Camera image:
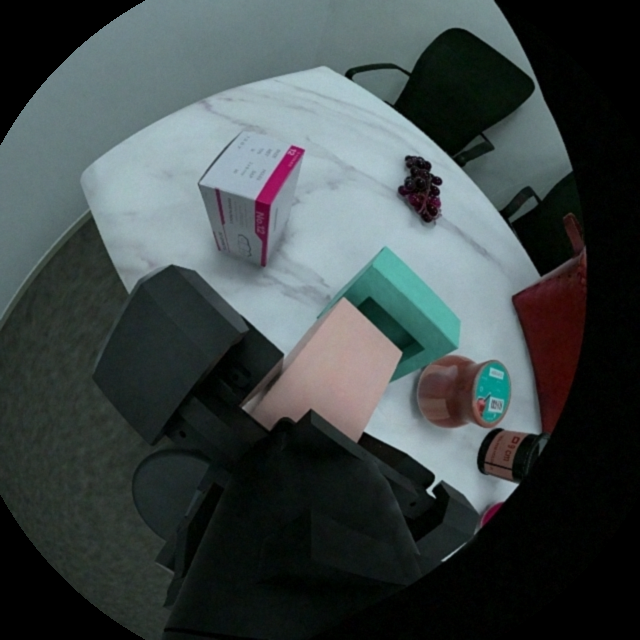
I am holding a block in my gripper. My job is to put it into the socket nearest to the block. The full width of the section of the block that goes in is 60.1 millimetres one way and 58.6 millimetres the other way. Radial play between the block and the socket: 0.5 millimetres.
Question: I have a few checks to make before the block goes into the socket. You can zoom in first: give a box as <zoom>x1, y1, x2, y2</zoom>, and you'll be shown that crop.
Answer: <zoom>280, 220, 500, 440</zoom>
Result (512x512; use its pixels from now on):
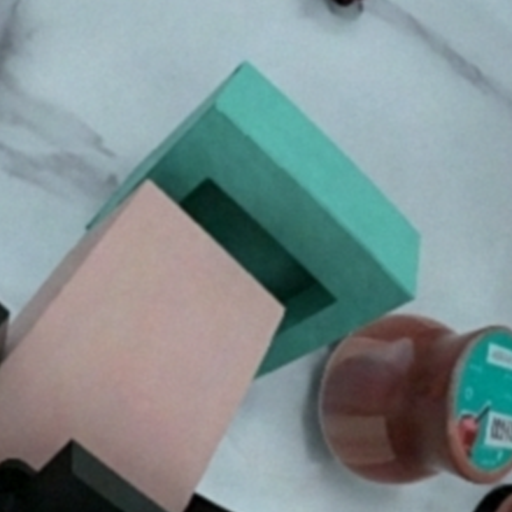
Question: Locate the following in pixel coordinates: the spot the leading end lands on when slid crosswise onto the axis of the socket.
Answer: [210, 302]
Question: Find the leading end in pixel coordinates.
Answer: [170, 277]
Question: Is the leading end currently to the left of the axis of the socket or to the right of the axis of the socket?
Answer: left
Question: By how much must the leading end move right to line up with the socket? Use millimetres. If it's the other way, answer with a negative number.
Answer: +15.9
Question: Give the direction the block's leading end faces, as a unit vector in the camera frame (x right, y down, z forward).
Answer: [0.52, -0.64, 0.57]
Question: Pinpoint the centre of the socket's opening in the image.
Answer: [220, 281]
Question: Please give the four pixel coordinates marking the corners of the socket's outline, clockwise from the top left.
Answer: [113, 262], [207, 176], [340, 300], [228, 361]
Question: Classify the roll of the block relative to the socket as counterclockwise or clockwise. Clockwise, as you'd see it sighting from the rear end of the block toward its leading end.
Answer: clockwise
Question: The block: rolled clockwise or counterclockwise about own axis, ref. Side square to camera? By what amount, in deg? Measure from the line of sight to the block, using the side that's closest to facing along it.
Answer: clockwise, 16°
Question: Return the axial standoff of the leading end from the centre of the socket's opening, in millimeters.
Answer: 11.2 mm
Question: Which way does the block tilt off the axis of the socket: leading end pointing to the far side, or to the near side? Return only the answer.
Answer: near side
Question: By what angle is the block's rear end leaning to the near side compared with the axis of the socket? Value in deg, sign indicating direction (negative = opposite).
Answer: -7
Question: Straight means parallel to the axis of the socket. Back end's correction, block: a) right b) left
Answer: a
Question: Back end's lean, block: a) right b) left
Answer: b
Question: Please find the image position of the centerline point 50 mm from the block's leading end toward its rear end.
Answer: [93, 393]
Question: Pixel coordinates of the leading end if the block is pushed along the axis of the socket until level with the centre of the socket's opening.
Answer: [182, 256]
